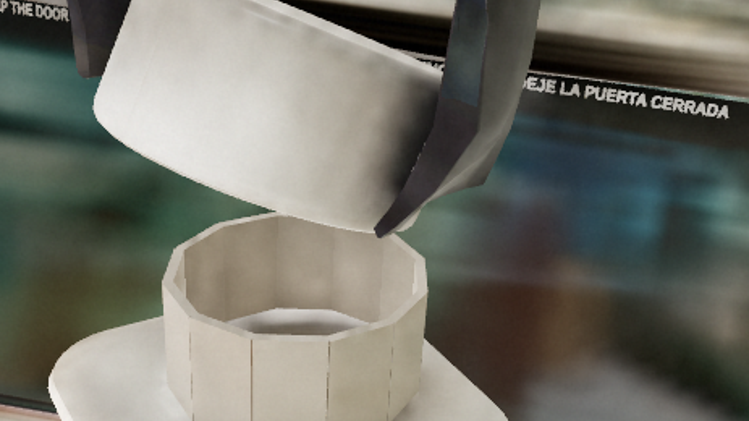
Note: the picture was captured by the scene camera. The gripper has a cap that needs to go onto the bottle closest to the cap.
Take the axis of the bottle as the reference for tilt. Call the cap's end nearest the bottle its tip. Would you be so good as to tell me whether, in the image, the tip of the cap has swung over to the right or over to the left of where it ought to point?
It has swung 19° over to the left.
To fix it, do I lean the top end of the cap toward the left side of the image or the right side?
Left side
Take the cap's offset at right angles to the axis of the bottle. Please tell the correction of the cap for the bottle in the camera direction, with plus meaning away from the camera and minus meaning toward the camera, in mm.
+3.9 mm
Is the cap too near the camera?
Yes
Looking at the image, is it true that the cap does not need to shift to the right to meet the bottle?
No
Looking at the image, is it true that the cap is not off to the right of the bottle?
Yes
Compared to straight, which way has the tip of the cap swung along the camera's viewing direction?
Toward the camera
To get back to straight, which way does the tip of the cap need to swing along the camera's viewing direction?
Away from the camera
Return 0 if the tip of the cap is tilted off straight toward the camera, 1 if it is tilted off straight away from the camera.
0
